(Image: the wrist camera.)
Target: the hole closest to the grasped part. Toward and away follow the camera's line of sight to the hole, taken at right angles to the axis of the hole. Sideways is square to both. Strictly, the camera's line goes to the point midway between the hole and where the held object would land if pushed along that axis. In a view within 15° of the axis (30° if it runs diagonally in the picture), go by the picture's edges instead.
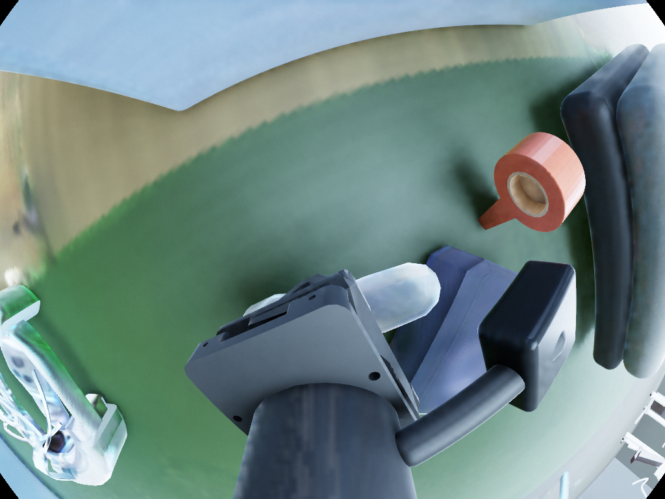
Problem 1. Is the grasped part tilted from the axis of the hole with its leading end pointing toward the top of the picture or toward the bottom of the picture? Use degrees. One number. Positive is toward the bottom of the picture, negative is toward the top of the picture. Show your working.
Leading end at (437,280)
30 mm back along its center line: (392,297)
If it were straight, that would be at (400,311)
The difference has a component of 15.8 px toward the top of the picture
At about 1.62 px/mm, that's 15.8 / 1.62 = 9.8 mm
Its rear end leans asin(9.8 / 30) = 19° that way, so its leading end points toward the bottom of the picture
Answer: +19
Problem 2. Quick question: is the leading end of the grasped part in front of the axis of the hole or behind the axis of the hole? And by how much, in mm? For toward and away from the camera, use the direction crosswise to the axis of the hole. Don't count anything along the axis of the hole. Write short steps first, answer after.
Leading end at (437,280), hole at (527,195)
Gap along the axis ≈ 101.3 mm
Pushed straight in, it lands at (530,192)
Its miss has a component of 4.2 px toward the viewer
Scale that way ≈ 0.82 px/mm
Offset = 4.2 / 0.82 = 5.1 mm
Answer: in front, 5.1 mm
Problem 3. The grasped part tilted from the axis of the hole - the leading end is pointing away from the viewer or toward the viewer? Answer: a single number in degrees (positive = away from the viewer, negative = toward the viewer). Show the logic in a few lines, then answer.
If it were straight, the grasped part would be seen about 75° from end-on
It's seen about 84° from end-on
Its rear end leans 84 - 75 = 9° away from the viewer, so its leading end points toward the viewer
Answer: -9
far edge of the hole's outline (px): (517,204)
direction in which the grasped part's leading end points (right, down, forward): [0.91, -0.35, -0.20]
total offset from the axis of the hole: 5.1 mm
